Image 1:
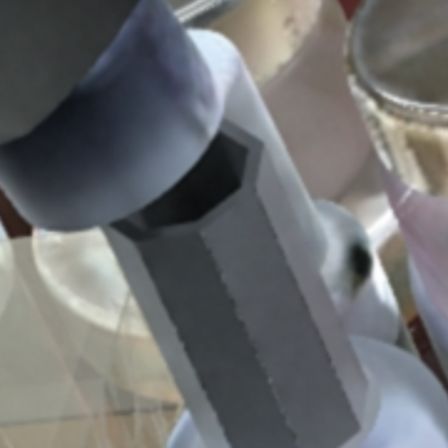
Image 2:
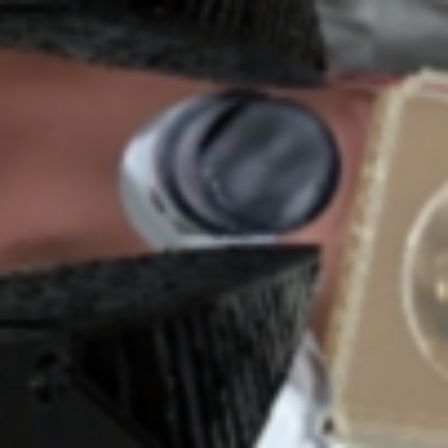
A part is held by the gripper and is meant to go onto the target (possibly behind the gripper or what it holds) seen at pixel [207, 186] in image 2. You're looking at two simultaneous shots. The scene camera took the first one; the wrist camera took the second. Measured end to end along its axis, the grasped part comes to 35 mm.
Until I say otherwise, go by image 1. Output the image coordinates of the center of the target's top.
[179, 179]
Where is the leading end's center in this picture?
[119, 144]
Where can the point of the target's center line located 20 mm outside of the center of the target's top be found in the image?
[102, 10]
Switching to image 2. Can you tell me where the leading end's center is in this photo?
[226, 162]
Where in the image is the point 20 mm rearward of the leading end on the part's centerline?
[251, 164]
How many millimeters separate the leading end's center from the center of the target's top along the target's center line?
8.2 mm
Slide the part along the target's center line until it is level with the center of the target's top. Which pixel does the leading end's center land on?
[226, 162]
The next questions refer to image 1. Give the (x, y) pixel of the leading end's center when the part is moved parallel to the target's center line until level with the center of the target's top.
[150, 213]
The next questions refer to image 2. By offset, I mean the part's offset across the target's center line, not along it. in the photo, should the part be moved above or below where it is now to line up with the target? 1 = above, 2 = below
2
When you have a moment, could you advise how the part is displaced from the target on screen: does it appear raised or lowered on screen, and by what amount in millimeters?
Raised, 3.7 mm
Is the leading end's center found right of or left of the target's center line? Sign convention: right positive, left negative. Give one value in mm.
2.7
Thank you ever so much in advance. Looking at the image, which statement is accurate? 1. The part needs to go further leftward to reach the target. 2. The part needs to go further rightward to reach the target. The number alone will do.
1
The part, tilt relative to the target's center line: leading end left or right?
left
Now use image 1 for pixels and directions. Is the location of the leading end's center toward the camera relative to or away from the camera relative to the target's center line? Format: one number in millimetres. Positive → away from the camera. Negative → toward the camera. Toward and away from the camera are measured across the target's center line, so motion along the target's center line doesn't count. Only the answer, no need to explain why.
-2.8
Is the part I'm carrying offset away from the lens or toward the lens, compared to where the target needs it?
It's offset toward the lens.
